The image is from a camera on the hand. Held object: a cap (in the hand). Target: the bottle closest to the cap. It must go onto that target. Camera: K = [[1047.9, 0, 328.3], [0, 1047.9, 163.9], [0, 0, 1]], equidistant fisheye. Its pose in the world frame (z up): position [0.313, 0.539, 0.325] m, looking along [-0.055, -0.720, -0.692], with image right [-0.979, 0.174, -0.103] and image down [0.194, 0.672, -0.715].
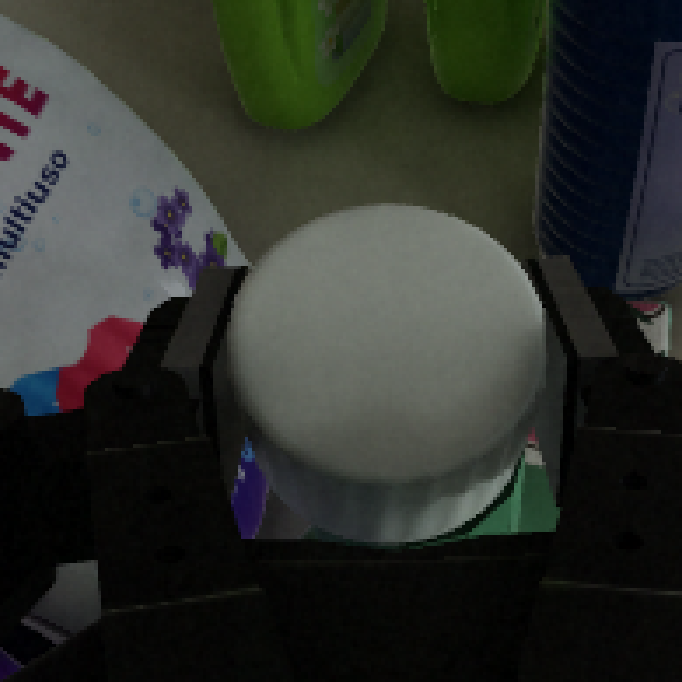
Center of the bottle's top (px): (409, 443)
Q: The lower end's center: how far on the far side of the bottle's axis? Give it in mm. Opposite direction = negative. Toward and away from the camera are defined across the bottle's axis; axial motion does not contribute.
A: +0.5
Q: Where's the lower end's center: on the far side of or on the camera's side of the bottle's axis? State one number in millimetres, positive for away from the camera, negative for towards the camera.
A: +0.5
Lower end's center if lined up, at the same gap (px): (407, 418)
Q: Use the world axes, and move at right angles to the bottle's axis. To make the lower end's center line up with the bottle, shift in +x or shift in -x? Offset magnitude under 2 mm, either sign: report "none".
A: -x
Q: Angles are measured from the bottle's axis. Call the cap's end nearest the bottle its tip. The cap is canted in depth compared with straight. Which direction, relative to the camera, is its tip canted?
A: Away from the camera
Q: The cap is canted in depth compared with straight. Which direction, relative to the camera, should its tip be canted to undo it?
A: Toward the camera
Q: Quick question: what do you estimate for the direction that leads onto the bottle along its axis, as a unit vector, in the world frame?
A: [0.00, 0.00, -1.00]
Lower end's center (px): (387, 417)
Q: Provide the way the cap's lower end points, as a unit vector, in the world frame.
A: [0.02, -0.23, -0.97]
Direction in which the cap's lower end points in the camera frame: [0.04, 0.54, 0.84]
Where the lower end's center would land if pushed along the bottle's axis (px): (390, 442)
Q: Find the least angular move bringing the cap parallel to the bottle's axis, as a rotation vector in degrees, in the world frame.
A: [14, 1, 0]
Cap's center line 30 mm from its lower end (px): (389, 343)
